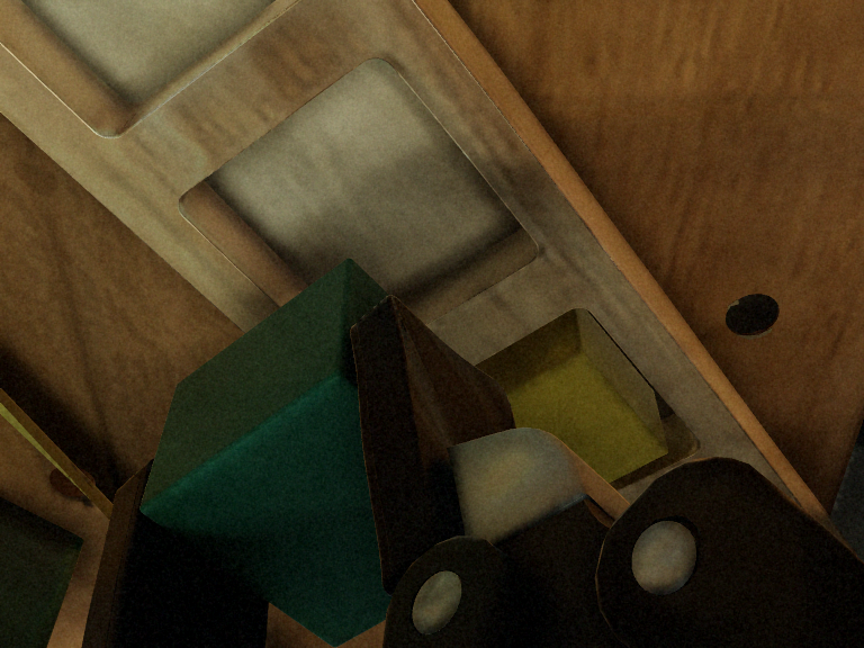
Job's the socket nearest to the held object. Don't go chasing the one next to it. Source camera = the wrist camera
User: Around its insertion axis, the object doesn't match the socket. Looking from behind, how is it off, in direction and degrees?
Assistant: Counter-clockwise by 3°
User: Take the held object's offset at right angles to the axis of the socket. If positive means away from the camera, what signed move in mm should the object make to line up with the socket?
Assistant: -14.7 mm
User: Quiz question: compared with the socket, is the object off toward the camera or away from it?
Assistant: Away from it
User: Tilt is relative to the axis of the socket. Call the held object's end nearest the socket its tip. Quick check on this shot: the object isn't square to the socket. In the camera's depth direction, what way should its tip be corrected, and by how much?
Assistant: Toward the camera, 2°
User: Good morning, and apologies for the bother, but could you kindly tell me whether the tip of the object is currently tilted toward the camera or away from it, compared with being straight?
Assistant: Away
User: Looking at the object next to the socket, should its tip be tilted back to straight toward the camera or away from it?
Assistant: Its tip should be tilted back toward the camera.
